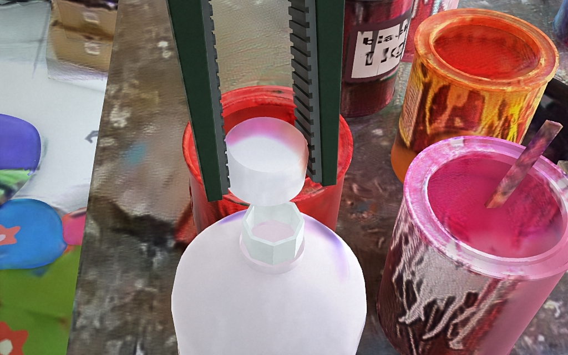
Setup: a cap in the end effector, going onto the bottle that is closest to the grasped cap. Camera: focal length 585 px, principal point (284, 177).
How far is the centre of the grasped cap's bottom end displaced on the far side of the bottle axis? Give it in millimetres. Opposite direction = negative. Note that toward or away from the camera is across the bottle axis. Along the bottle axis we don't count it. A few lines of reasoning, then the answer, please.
Bottom at (264, 174), bottle at (273, 220)
Gap along the axis ≈ 19.3 mm
Pushed straight on, it lands at (263, 209)
Its miss has a component of 10.2 px further from the camera
Scale that way ≈ 2.18 px/mm
Offset = 10.2 / 2.18 = 4.7 mm
So: 4.7

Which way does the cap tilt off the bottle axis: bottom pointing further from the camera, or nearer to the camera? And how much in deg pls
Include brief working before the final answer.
If it were straight, the cap would be seen about 42° from end-on
It's seen about 38° from end-on
Its back end leans 42 - 38 = 4° nearer to the camera, so its bottom points further from the camera
So: 4 deg further

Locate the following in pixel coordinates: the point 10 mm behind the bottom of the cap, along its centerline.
(265, 155)

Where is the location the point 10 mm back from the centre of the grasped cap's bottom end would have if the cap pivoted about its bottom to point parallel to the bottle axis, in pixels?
(264, 154)

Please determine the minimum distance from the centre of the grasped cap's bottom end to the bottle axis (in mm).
5.9
